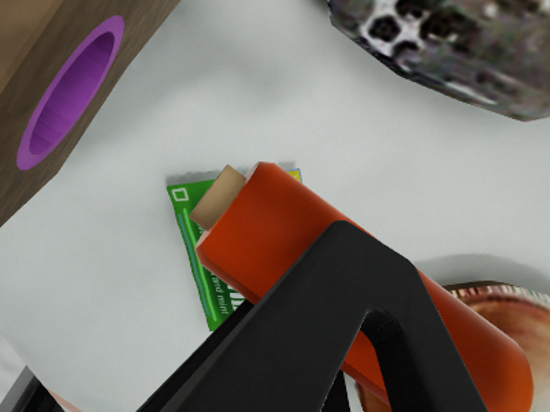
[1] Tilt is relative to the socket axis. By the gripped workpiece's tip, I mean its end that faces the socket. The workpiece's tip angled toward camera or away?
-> away

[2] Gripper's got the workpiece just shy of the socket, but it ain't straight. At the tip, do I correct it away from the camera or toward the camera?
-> Toward

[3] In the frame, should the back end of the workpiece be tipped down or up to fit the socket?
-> up

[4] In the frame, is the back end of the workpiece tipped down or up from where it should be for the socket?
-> down

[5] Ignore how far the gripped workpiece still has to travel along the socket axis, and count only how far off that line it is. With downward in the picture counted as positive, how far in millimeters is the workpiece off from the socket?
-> +1.6 mm

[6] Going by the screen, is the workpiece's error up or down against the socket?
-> The error is down on the screen.

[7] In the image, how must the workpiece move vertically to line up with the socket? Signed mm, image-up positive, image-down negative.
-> +1.6 mm

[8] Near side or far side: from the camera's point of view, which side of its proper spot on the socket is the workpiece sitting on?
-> Far side

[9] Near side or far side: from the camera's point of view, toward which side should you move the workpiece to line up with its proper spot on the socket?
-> Near side
